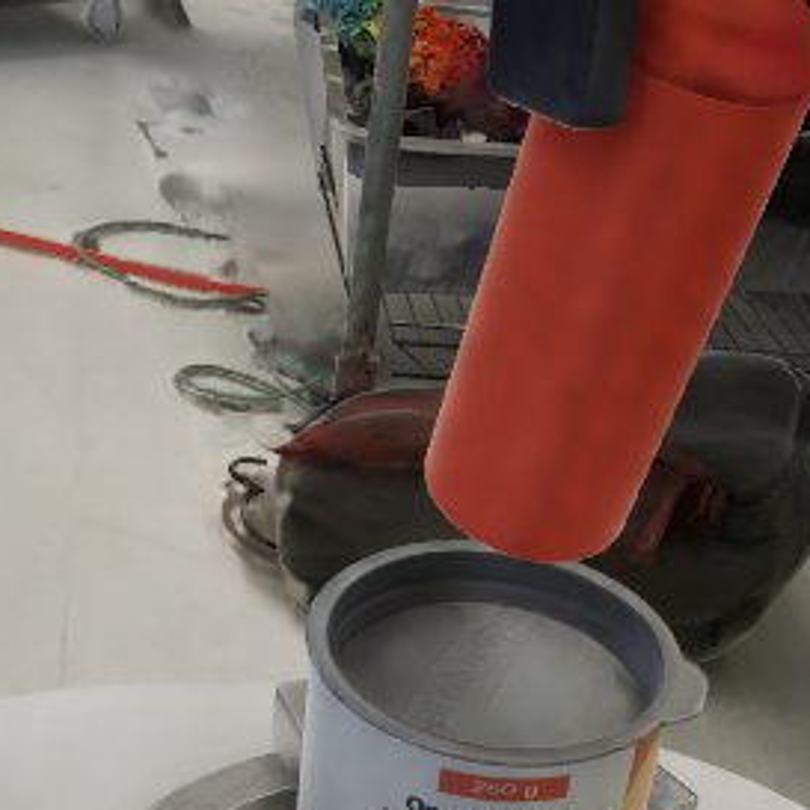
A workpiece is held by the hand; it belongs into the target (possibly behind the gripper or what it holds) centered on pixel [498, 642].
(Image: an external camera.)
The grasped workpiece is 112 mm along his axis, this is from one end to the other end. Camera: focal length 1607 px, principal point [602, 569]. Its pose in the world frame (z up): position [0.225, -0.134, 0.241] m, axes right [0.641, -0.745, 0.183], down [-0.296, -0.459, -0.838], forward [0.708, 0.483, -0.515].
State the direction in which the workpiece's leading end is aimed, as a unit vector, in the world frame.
[0.06, 0.22, -0.97]

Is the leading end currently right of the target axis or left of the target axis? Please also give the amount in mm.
left, 0.2 mm

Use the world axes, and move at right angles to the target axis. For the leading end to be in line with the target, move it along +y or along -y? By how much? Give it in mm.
0.0 mm

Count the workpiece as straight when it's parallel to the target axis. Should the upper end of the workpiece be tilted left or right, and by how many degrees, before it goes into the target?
Left, 7.9 degrees

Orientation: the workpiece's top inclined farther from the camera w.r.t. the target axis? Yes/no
no

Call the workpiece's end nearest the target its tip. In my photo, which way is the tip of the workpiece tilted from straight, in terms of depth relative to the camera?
Away from the camera

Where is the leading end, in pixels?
[524, 493]

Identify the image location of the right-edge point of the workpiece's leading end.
[622, 522]

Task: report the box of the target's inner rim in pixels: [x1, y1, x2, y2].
[328, 552, 662, 749]

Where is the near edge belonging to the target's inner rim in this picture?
[479, 745]

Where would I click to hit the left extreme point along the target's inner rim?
[331, 612]

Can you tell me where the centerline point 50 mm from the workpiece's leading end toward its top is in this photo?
[618, 241]

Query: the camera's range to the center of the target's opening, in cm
28.1 cm

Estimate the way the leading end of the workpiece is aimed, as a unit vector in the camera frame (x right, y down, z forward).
[-0.30, 0.70, 0.65]

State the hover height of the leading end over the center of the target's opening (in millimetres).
30.3 mm

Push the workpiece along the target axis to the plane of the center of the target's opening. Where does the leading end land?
[496, 643]

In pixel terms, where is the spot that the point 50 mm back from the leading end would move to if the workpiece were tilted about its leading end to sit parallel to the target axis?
[577, 203]
